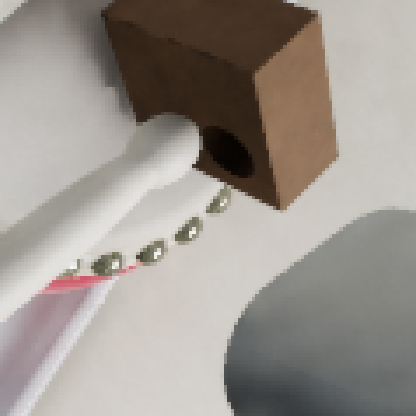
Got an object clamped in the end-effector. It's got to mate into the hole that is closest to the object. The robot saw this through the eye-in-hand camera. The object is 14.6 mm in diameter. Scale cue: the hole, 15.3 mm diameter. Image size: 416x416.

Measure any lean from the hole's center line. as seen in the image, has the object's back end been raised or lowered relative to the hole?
it's been raised.

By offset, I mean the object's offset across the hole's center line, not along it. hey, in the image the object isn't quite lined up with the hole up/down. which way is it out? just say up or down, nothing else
up

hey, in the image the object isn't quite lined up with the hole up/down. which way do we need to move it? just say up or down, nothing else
down

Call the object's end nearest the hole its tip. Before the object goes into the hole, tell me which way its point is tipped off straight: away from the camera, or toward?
Away

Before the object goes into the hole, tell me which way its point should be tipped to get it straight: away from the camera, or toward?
Toward

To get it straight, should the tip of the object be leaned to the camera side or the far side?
Lean it 7° to the camera side.
